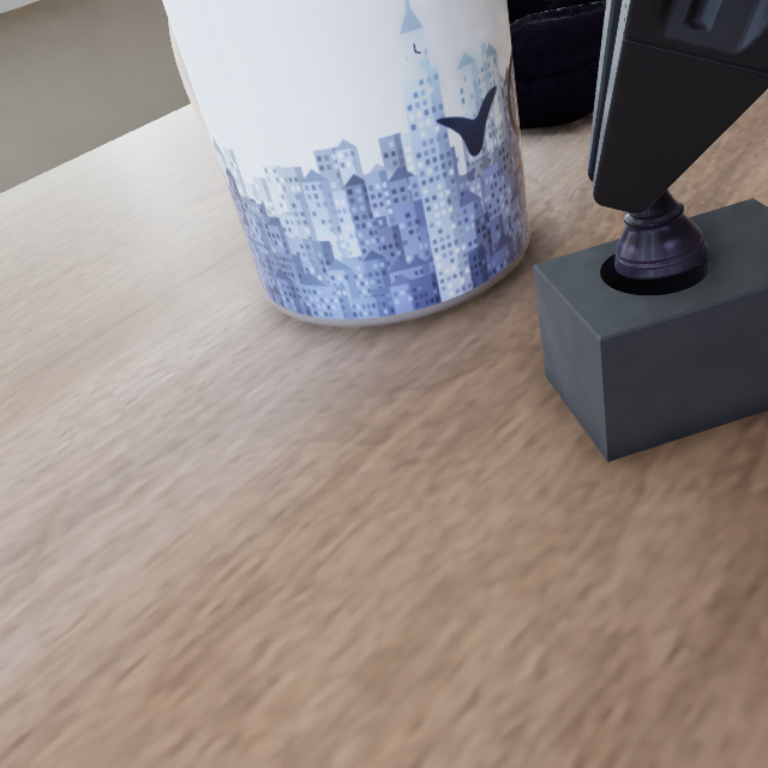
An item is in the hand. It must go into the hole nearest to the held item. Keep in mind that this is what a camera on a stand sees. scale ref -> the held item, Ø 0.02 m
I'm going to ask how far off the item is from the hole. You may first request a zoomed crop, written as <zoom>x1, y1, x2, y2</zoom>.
<zoom>568, 160, 768, 360</zoom>
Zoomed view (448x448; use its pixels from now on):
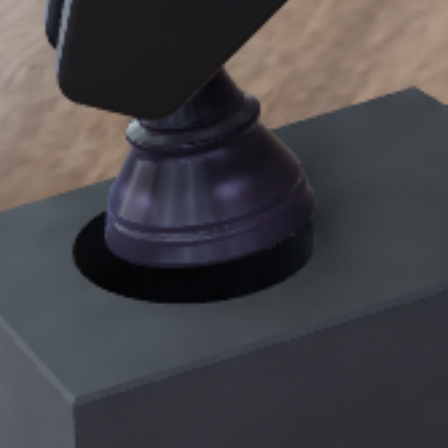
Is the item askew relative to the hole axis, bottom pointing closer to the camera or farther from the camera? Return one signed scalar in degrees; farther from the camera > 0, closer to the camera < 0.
-3
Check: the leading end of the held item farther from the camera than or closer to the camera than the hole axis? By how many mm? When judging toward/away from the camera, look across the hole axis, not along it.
1.9 mm farther
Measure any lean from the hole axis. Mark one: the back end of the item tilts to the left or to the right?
left
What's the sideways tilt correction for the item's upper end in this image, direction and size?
Right, 7°
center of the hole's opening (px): (192, 242)
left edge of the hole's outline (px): (72, 249)
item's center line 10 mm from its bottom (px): (193, 128)
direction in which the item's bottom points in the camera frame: [0.31, 0.82, 0.48]
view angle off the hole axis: 60 degrees
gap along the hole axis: 1.3 mm
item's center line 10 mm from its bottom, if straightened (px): (207, 129)
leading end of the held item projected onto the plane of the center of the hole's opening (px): (208, 232)
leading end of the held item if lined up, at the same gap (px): (192, 230)
